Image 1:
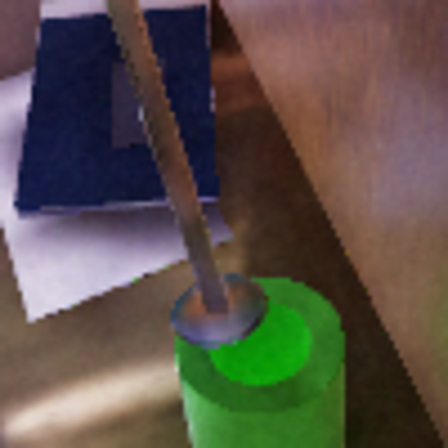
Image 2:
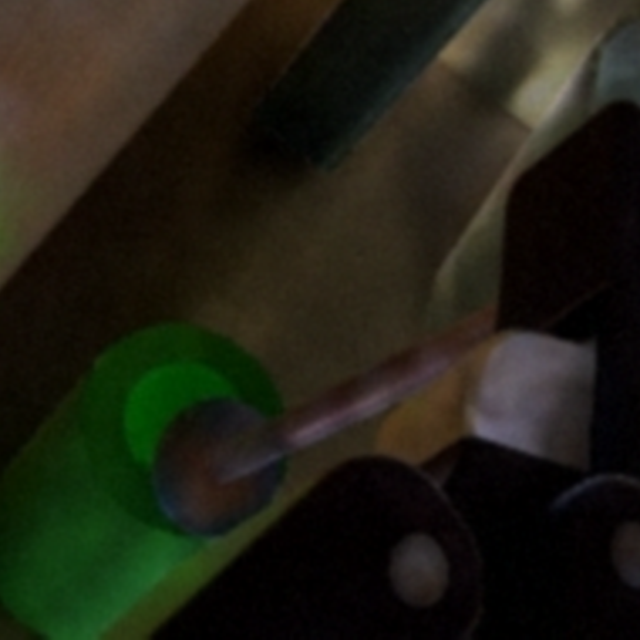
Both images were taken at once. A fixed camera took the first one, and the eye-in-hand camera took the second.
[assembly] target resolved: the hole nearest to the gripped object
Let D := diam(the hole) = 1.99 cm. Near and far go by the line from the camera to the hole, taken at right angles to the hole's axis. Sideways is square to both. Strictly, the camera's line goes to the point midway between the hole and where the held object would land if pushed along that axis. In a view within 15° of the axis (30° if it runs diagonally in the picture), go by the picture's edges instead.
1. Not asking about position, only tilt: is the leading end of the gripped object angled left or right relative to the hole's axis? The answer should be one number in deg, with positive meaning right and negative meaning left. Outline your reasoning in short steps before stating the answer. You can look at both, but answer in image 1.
Leading end at [220, 313]
50 mm back along its center line: [152, 98]
If it were straight, that would be at [196, 126]
The difference has a component of 42.0 px left
At about 6.2 px/mm, that's 42.0 / 6.2 = 6.8 mm
Its back end leans asin(6.8 / 50) = 8° that way, so its leading end points right
=> 8
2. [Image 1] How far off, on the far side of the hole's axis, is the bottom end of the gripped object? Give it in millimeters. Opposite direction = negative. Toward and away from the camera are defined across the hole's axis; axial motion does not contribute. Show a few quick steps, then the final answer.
Image 1: leading end at [220, 313], hole at [259, 342]
Image 2: leading end at [215, 467], hole at [189, 425]
Let g be the gap along the axis, d the offset away from image 1's camera, and s the offset to the right in image 1
s ≈ -6.9 mm
In image 1 it looks 6.1 mm out along the axis: 0.57 g + 0.82 d + 0.02 s = 6.1
In image 2 it looks -1.5 mm out along the axis: 0.57 g - 0.82 d + 0.03 s = -1.5
Solving: g = 4.3 mm, d = 4.6 mm
=> 4.6
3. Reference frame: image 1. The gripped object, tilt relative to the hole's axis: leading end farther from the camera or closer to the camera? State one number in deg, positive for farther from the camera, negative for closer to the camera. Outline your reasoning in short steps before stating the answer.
Leading end at [220, 313]
50 mm back along its center line: [152, 98]
If it were straight, that would be at [196, 126]
The difference has a component of 39.6 px farther from the camera
At about 4.28 px/mm, that's 39.6 / 4.28 = 9.3 mm
Its back end leans asin(9.3 / 50) = 11° that way, so its leading end points closer to the camera
=> -11
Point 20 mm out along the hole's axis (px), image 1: [253, 278]
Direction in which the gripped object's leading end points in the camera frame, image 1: [0.27, 0.71, 0.65]
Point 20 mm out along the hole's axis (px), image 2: [251, 362]
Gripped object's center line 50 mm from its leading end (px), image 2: [383, 383]
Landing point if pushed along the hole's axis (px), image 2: [201, 480]
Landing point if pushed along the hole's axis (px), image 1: [221, 326]
